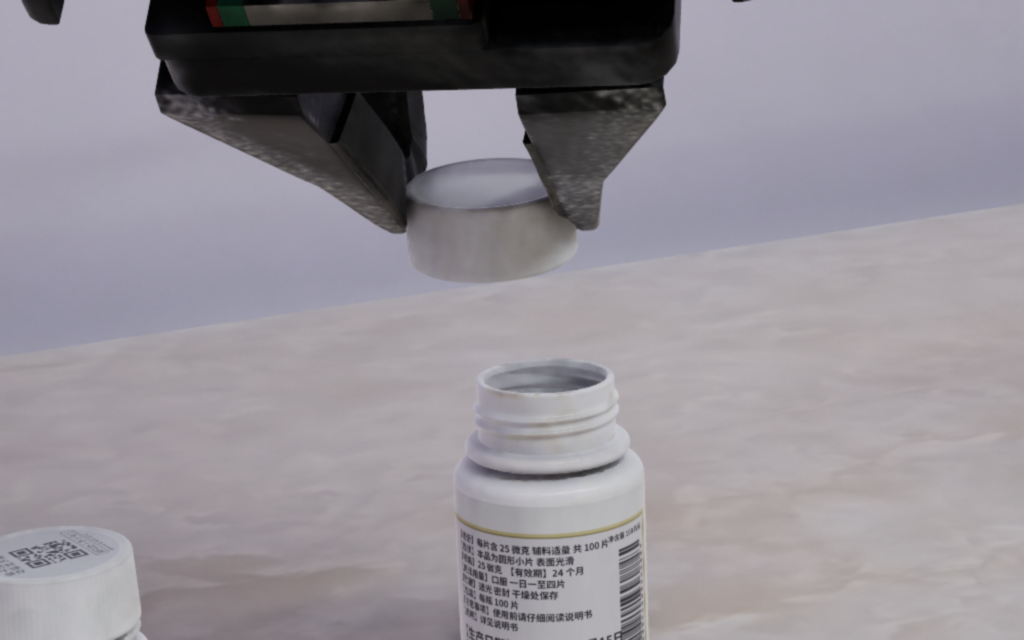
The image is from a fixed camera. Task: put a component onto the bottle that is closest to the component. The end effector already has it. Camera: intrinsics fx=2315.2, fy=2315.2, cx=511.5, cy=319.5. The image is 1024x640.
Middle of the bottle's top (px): (545, 375)

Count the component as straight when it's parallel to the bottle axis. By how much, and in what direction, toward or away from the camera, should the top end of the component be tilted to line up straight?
7.0° away from the camera

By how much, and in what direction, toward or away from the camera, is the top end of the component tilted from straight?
7.0° toward the camera

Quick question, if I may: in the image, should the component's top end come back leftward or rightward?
It should come back 1.8° rightward.

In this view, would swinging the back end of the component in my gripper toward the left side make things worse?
Yes

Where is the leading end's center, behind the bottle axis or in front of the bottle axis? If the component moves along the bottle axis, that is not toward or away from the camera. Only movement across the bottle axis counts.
In front

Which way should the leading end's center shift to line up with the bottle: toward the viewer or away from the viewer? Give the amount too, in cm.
1.06 cm away
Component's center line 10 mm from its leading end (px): (488, 197)
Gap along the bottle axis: 2.48 cm
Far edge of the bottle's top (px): (543, 357)
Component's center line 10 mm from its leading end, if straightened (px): (490, 195)
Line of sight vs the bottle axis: 74.4°
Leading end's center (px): (493, 253)
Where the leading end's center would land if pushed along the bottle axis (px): (498, 394)
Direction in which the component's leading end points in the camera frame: [0.07, 0.93, 0.36]
